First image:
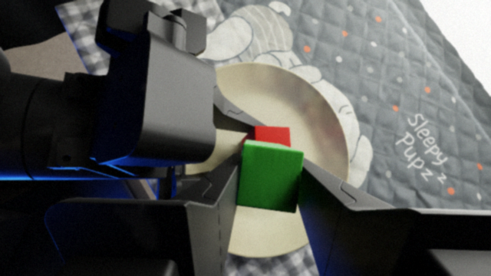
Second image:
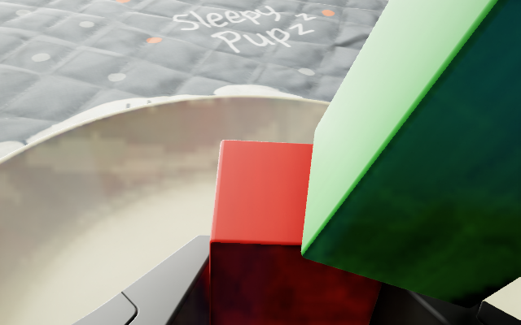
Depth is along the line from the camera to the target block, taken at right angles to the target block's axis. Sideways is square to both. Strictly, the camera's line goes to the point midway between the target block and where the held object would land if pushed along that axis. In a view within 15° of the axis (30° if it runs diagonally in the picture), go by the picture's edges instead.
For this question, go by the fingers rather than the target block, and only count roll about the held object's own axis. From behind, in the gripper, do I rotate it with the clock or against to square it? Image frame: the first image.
against

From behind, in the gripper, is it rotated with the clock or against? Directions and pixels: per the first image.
with

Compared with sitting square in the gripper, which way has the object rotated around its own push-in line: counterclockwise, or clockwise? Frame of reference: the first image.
It has rotated clockwise, by 6 degrees.

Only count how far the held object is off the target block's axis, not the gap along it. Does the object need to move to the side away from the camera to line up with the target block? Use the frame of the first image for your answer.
Yes

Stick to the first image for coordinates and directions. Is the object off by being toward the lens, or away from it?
Toward the lens, 17.7 mm.

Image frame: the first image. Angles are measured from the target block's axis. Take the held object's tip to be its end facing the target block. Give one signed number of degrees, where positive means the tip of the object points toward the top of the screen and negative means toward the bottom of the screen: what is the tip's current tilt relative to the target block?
7

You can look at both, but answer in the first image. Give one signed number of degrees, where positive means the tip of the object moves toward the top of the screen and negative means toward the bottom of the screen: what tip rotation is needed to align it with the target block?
-7

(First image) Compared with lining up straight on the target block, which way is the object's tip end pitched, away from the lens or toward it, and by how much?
Away from the lens, 17°

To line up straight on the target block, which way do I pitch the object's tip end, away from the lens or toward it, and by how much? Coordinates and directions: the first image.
Toward the lens, 17°

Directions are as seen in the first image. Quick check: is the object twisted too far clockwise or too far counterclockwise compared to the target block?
clockwise

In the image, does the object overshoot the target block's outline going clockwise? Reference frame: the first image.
Yes.

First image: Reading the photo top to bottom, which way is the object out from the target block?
Toward the bottom

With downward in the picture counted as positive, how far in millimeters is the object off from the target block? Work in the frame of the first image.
+6.4 mm

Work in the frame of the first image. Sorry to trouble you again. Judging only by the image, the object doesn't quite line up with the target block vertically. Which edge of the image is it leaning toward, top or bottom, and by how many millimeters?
Bottom, 6.4 mm
